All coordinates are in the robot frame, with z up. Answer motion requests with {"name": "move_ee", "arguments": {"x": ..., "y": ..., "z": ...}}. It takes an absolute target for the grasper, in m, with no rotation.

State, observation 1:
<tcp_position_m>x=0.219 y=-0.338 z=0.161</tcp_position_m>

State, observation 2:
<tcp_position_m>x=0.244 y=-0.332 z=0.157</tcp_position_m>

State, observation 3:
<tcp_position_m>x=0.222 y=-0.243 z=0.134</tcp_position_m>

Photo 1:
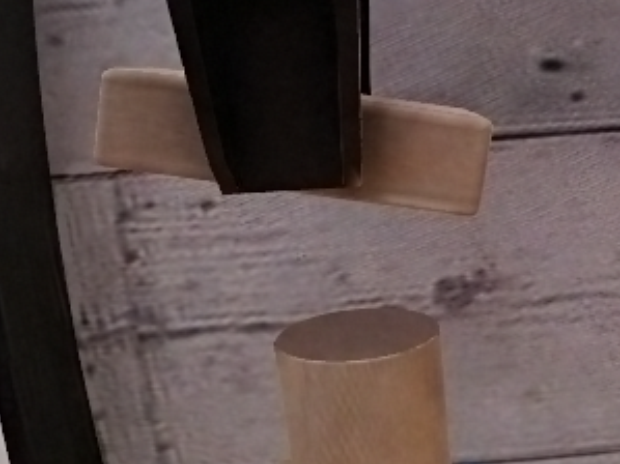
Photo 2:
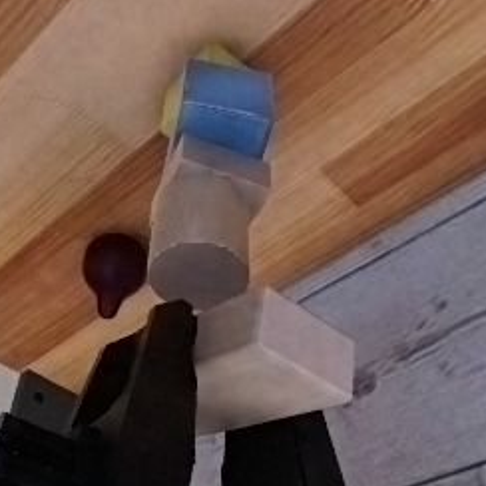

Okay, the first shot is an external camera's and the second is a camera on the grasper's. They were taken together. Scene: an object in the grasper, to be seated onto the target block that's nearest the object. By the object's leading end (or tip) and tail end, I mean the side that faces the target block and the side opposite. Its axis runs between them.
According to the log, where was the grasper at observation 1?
x=0.219 y=-0.338 z=0.161

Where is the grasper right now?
x=0.222 y=-0.243 z=0.134
